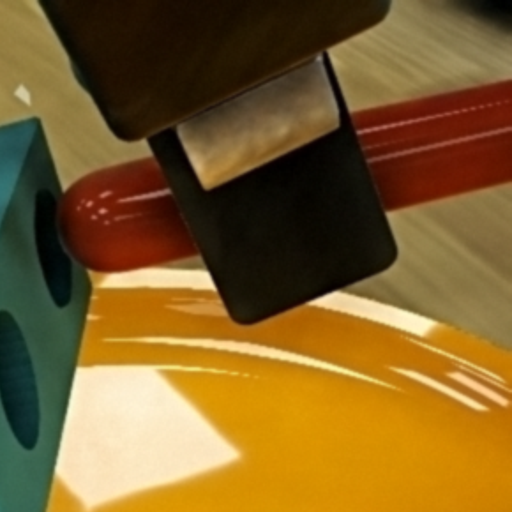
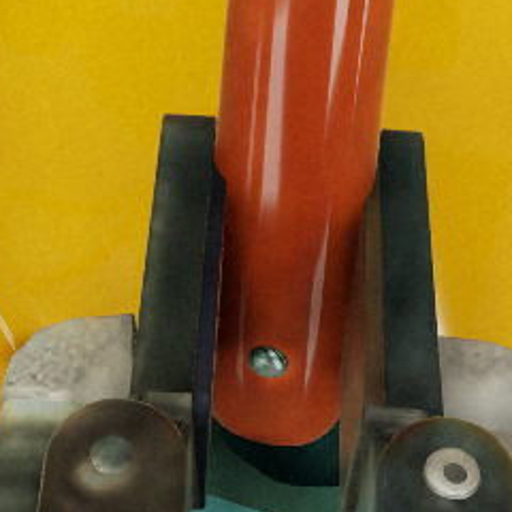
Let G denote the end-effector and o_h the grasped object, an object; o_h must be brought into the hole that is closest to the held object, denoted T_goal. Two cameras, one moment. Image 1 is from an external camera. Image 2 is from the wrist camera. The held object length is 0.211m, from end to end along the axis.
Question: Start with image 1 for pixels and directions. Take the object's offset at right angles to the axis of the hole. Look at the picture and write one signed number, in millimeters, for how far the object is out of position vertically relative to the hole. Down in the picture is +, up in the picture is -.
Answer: -1.8 mm

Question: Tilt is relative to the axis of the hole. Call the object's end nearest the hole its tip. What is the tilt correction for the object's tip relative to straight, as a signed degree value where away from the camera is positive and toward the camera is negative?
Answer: +13.1°

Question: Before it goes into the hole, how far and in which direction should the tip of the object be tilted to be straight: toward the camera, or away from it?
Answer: 13.1° away from the camera

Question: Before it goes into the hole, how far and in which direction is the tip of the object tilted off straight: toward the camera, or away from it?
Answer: 13.1° toward the camera

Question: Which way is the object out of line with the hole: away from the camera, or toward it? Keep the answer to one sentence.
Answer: It is out of line away from the camera.
